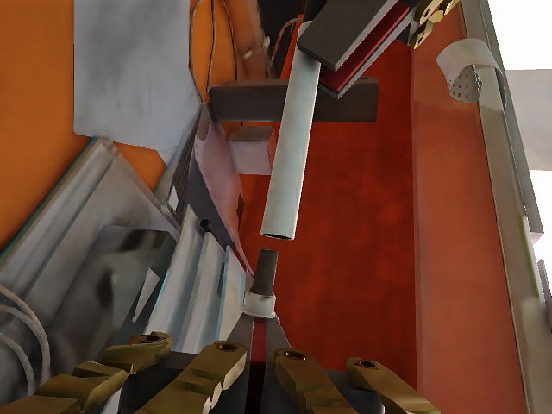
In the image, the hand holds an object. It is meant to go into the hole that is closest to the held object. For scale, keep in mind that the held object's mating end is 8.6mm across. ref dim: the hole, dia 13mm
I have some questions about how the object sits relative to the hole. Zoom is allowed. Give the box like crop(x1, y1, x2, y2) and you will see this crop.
crop(210, 210, 340, 340)
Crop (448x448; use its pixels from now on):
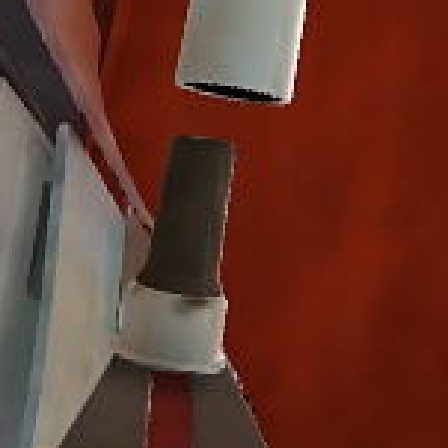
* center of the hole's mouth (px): [232, 92]
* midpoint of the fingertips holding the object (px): [159, 444]
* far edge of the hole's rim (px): [230, 98]
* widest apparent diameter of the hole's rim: 101 px
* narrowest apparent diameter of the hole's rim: 13 px
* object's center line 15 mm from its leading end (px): [184, 256]
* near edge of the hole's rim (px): [233, 86]
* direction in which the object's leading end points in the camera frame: [0.17, -0.98, 0.07]
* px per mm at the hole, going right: 7.8
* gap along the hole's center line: 6.4 mm
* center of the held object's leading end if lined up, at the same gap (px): [224, 142]
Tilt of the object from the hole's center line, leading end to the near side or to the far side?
near side
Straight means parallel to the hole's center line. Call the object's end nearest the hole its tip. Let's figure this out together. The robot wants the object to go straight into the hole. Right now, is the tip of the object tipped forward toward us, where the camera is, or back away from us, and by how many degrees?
Forward toward us, 8 degrees.
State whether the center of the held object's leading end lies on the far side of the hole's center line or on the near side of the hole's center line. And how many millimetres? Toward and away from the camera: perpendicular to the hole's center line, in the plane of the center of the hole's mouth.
Can't tell exactly from this view: somewhere between 4.0 mm to the near side and 9.0 mm to the far side. A closer look or another angle would help.
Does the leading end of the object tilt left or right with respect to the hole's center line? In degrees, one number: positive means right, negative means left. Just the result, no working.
+1
